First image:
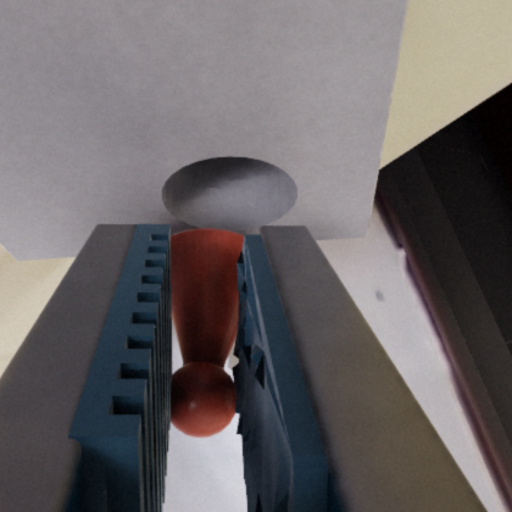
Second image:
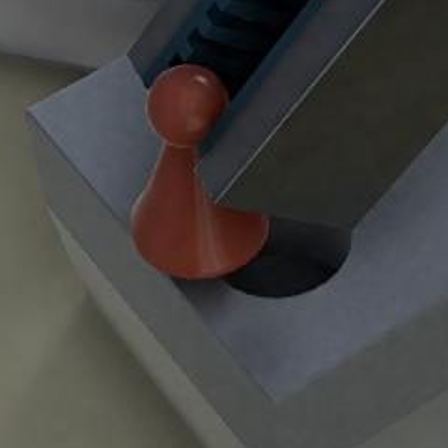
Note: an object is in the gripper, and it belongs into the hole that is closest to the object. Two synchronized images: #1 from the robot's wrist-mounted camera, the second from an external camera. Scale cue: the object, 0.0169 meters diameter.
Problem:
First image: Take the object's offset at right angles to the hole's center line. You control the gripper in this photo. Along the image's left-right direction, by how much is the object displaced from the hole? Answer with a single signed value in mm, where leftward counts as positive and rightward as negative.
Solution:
+2.5 mm
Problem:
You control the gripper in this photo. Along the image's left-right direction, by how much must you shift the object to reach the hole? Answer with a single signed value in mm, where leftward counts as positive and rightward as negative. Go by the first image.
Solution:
-2.5 mm
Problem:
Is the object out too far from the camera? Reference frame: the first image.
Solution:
Yes
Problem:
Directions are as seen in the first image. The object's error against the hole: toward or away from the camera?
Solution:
Away
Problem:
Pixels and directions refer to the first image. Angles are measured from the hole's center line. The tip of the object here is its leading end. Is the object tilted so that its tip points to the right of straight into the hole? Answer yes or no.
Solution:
yes
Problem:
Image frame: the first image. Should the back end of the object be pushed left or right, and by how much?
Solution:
Right, 4°
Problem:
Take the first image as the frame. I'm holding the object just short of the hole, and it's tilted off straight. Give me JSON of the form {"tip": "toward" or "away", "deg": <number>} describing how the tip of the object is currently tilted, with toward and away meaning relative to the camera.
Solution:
{"tip": "away", "deg": 3}
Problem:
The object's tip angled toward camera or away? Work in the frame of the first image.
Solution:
away
